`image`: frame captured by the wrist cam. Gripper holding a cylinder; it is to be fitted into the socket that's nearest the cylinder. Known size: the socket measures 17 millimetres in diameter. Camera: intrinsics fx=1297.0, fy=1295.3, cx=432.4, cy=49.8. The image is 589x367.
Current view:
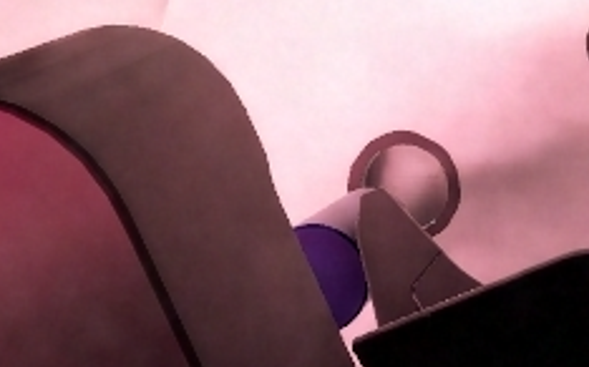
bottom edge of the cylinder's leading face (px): (370, 277)
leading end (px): (370, 232)
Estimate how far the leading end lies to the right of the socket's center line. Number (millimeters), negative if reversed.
-4.0
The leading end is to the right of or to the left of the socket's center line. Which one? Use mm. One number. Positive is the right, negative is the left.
-4.0
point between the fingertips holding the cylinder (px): (321, 244)
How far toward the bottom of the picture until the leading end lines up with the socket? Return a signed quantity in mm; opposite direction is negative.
-6.0
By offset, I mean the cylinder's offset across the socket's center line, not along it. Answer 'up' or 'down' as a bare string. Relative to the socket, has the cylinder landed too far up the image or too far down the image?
down
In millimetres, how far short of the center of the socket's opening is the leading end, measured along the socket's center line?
Hard to tell when looking along the axis: probably 6 to 32 mm. A side view would help.
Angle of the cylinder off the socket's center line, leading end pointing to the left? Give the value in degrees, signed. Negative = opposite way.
-1
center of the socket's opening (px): (403, 189)
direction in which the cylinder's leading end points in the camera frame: [0.12, 0.00, 0.99]
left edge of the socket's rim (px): (359, 188)
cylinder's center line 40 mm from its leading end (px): (325, 268)
